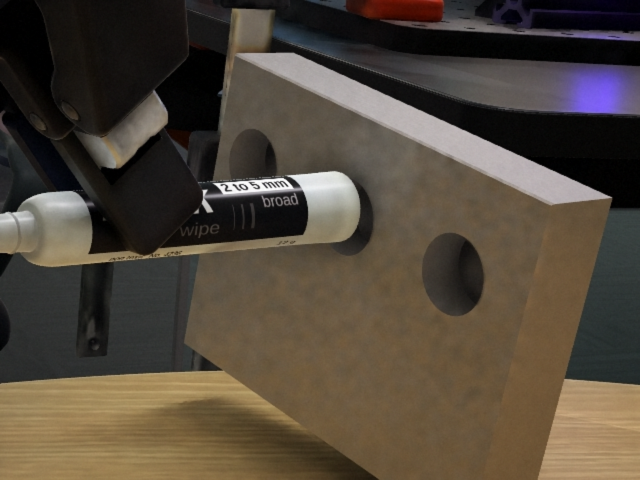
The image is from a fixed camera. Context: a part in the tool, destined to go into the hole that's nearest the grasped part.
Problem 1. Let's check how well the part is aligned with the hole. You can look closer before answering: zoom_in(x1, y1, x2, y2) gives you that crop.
zoom_in(90, 30, 400, 340)
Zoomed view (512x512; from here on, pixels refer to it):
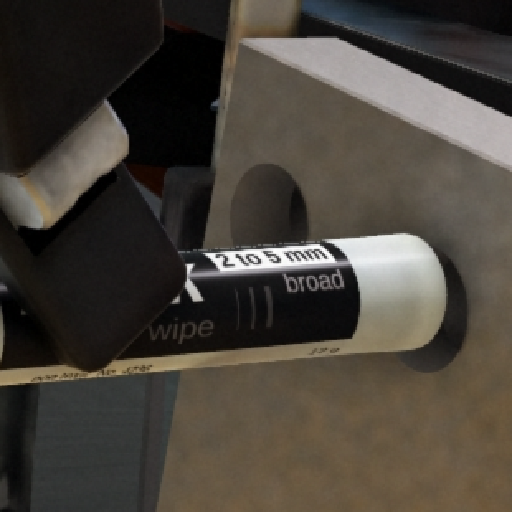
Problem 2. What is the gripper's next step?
Shift the part 3 mm down in the image and 1 mm away from the camera. Then slide it straight in.
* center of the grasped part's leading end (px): x=408, y=291
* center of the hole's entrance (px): x=422, y=308
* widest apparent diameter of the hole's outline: 129 px
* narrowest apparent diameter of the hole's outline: 88 px
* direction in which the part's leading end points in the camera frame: [0.75, -0.07, 0.66]
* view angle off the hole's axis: 47 degrees
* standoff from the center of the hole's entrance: 4 mm
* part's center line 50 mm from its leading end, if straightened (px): x=156, y=316
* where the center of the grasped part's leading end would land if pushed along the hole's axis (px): x=425, y=290
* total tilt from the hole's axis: 1 degree
